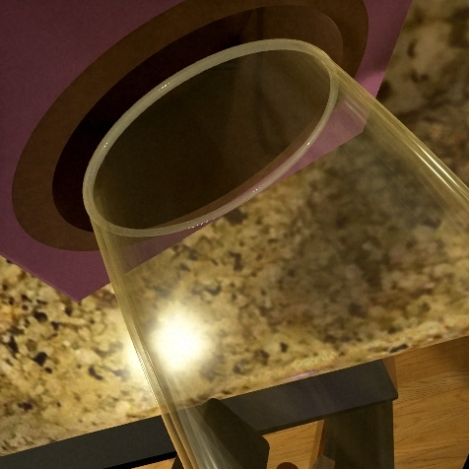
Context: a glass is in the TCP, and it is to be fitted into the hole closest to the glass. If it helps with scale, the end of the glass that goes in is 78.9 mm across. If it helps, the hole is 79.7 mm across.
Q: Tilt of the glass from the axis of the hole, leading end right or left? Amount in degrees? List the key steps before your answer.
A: Leading end at (219, 148)
50 mm back along its center line: (332, 317)
If it were straight, that would be at (337, 315)
The difference has a component of 6.0 px left
At about 4.44 px/mm, that's 6.0 / 4.44 = 1.4 mm
Its back end leans asin(1.4 / 50) = 2° that way, so its leading end points right
Answer: Right, 2 degrees
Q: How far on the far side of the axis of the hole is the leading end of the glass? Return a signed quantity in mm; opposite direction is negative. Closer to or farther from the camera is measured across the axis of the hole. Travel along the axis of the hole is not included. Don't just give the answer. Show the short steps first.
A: Leading end at (219, 148), hole at (212, 136)
Gap along the axis ≈ 3.9 mm
Pushed straight in, it lands at (211, 136)
Its miss has a component of 0.8 px to the near side
Scale that way ≈ 1.81 px/mm
Offset = 0.8 / 1.81 = 0.4 mm
Answer: -0.4
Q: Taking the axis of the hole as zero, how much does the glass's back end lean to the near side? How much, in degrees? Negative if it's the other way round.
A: 4
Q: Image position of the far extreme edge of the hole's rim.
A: (244, 181)
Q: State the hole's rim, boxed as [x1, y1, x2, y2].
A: [52, 4, 343, 233]
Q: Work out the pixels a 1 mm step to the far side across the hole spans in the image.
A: 1.8
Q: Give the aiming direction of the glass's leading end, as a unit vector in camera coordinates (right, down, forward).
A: [-0.54, -0.80, 0.26]
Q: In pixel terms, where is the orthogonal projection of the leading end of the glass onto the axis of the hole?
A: (221, 148)
